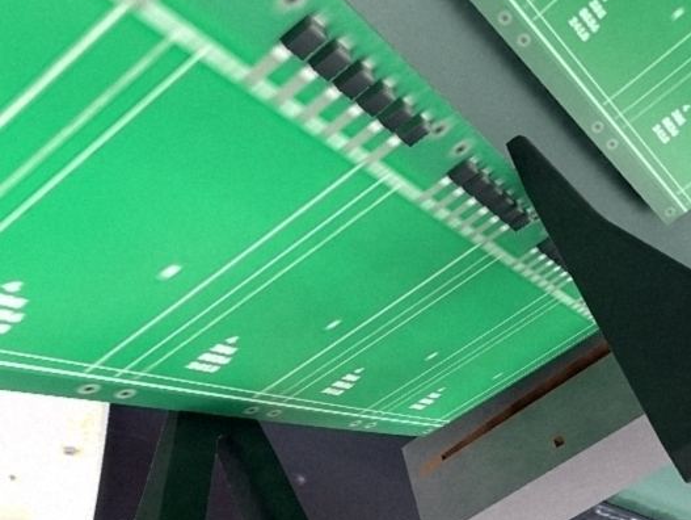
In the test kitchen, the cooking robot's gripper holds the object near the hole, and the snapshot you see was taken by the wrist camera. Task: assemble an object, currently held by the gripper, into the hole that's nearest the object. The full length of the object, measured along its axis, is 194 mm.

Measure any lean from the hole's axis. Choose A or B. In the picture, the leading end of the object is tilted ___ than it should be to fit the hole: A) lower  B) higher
B
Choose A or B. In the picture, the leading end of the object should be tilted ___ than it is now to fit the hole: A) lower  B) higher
A
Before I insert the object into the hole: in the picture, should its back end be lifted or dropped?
Lifted
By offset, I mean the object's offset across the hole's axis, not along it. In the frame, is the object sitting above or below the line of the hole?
Above
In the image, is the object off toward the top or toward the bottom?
Top
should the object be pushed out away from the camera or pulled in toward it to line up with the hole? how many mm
pulled in toward the camera, 2.4 mm
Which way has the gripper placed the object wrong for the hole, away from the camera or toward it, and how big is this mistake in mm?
Away from the camera, 2.4 mm.
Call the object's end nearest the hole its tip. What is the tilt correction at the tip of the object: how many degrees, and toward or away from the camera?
14° toward the camera
